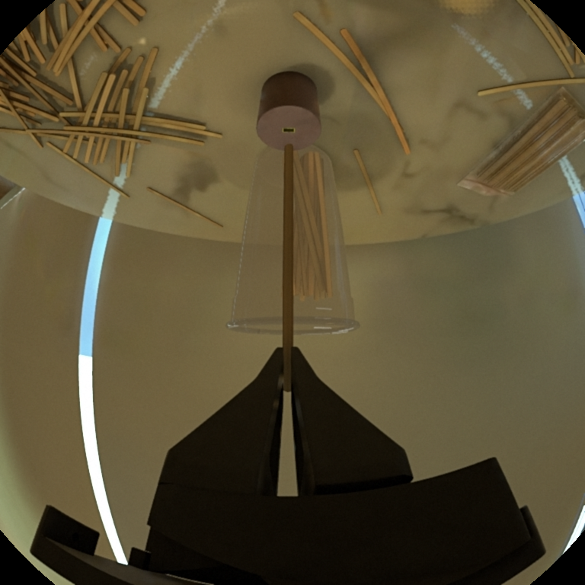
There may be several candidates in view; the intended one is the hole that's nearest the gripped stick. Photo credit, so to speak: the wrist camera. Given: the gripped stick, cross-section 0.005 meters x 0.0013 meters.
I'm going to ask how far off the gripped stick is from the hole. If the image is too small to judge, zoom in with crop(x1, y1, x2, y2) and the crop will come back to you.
crop(240, 100, 340, 200)
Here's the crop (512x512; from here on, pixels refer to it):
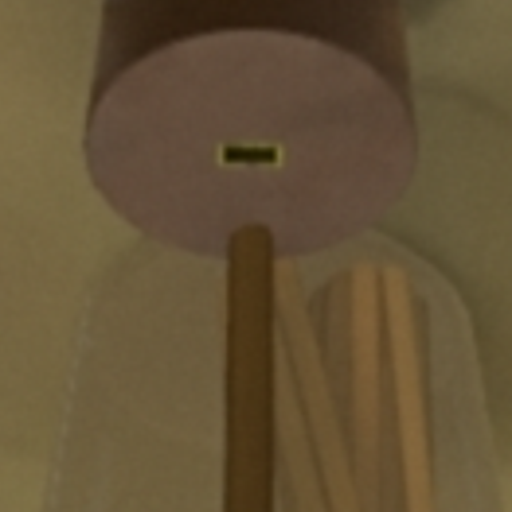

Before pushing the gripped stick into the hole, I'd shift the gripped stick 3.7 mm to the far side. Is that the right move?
No. Tilt the gripped stick's rear end 5 deg to the near side, pivoting on its leading end. Roll it 21 deg clockwise, as seen from its rear end. Then make that move, and guide it straight in.
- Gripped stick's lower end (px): (251, 227)
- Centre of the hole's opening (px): (250, 154)
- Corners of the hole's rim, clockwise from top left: (222, 145), (279, 146), (278, 164), (222, 162)
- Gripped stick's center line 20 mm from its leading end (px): (250, 365)
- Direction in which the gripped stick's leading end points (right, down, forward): [0.00, -0.99, 0.13]
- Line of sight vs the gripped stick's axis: 50 deg

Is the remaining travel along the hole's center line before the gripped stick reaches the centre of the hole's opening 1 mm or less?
No
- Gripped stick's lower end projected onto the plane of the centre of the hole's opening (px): (253, 133)
